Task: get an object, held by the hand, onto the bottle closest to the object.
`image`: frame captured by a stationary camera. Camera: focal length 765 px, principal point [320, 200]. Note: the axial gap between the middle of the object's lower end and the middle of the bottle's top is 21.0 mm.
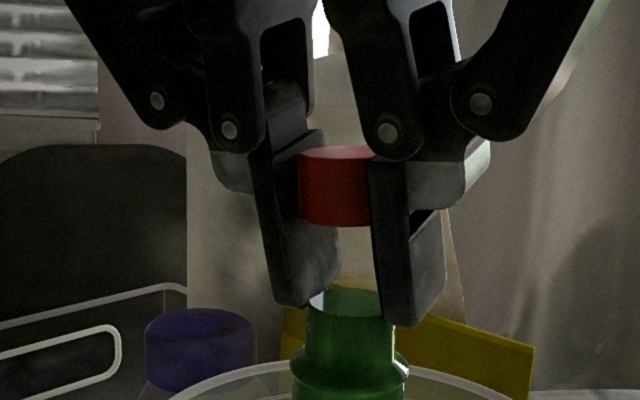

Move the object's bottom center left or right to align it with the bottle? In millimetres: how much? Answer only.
0.8 mm right
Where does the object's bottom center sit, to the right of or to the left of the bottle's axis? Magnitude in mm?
0.8 mm left
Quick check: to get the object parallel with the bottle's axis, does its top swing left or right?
Right
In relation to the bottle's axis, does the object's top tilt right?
No
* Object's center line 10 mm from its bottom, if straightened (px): [355, 171]
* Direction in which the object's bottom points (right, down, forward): [0.03, 0.98, 0.19]
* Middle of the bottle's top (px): [352, 301]
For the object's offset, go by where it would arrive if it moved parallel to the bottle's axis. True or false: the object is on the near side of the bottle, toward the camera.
True
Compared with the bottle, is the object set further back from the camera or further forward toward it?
Further forward
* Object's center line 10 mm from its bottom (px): [352, 170]
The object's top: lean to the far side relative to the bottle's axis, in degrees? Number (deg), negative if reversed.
0.9
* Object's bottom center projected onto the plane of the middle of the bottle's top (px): [348, 305]
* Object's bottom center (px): [353, 215]
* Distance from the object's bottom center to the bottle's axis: 3.1 mm
